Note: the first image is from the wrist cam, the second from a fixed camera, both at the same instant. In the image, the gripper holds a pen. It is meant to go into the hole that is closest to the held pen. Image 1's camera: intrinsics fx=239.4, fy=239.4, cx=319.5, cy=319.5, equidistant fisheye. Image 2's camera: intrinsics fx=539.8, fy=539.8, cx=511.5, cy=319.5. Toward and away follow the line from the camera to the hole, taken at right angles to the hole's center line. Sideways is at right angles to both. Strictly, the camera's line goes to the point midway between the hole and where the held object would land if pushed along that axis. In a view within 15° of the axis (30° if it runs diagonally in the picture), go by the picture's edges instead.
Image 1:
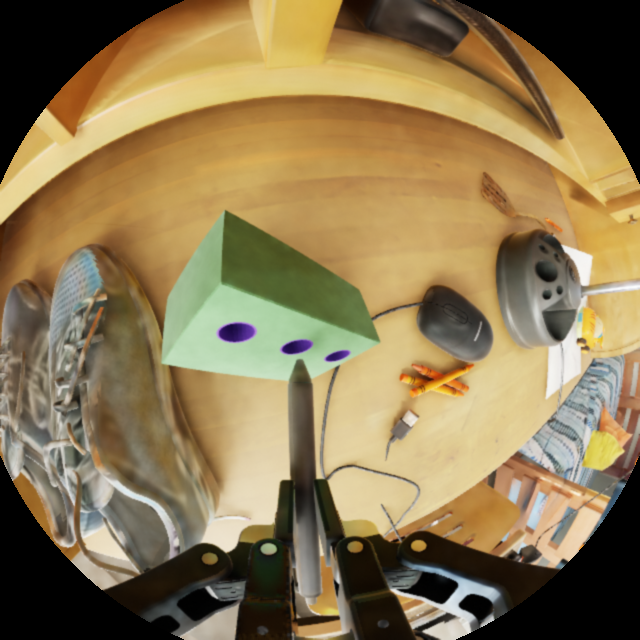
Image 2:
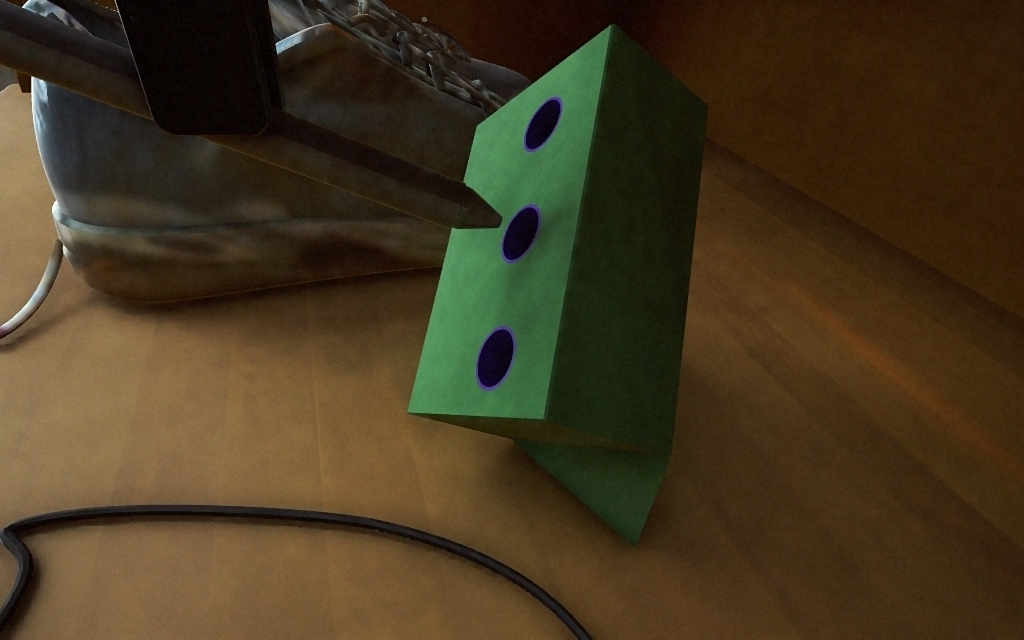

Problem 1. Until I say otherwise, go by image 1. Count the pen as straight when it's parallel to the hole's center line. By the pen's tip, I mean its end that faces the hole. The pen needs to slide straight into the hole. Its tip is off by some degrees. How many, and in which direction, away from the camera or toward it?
8.8 degrees, toward the camera.
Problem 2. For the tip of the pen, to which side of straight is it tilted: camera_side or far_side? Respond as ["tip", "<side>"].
["tip", "camera_side"]
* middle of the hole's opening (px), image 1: (296, 347)
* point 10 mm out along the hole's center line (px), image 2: (489, 218)
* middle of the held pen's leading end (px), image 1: (299, 358)
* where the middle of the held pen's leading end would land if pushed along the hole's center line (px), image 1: (297, 347)
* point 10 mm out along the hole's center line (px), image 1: (300, 365)
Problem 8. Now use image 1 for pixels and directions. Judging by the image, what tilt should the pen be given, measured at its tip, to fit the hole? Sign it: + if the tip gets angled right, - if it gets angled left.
-11.8°
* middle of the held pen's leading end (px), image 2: (501, 222)
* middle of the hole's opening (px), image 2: (520, 233)
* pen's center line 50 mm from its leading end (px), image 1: (302, 462)
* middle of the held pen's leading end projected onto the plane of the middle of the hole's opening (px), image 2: (521, 232)
